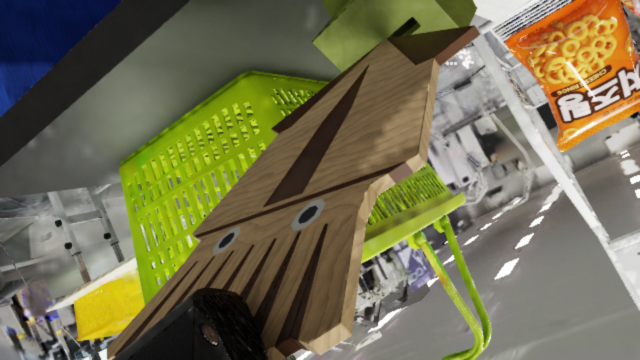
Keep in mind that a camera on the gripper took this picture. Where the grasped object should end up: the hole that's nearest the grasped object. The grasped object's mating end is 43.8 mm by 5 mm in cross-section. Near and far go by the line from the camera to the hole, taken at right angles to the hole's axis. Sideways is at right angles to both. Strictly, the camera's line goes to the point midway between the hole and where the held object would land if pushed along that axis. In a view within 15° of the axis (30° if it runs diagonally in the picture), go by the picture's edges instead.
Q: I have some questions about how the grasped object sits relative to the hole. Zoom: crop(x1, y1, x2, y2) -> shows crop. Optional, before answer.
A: crop(190, 0, 520, 330)
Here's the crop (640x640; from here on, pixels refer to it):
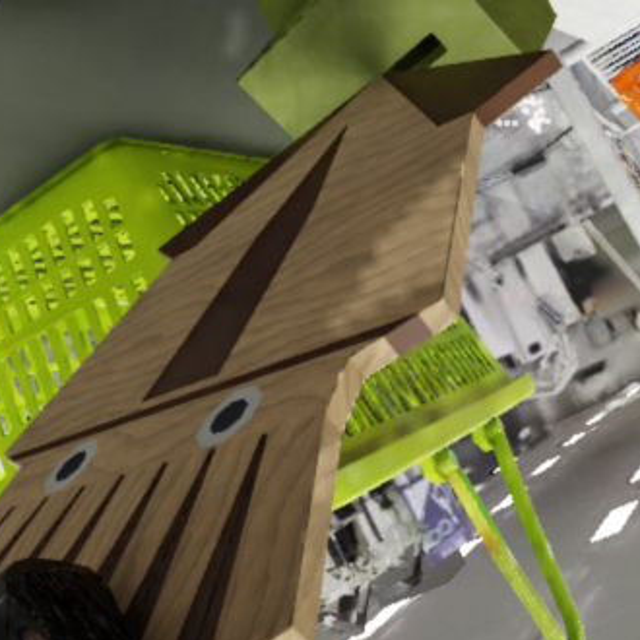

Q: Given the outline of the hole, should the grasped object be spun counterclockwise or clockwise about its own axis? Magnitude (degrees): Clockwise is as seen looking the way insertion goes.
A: Counterclockwise, 10°

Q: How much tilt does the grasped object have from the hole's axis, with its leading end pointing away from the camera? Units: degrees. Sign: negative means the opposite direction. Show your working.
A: If it were straight, the grasped object would be seen about 33° from end-on
It's seen about 34° from end-on
Its rear end leans 34 - 33 = 1° farther from the camera, so its leading end points closer to the camera
=> -1

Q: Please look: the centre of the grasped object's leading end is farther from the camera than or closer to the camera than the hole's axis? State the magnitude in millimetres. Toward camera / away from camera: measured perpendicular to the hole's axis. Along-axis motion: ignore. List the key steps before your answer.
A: Leading end at (384, 81), hole at (382, 89)
Gap along the axis ≈ 2.2 mm
Pushed straight in, it lands at (387, 78)
Its miss has a component of 12.4 px closer to the camera
Scale that way ≈ 3.13 px/mm
Offset = 12.4 / 3.13 = 4.0 mm
=> Closer, 4.0 mm

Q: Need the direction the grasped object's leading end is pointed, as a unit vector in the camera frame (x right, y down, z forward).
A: [0.39, -0.66, 0.64]

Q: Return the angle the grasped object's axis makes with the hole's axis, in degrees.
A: 2°
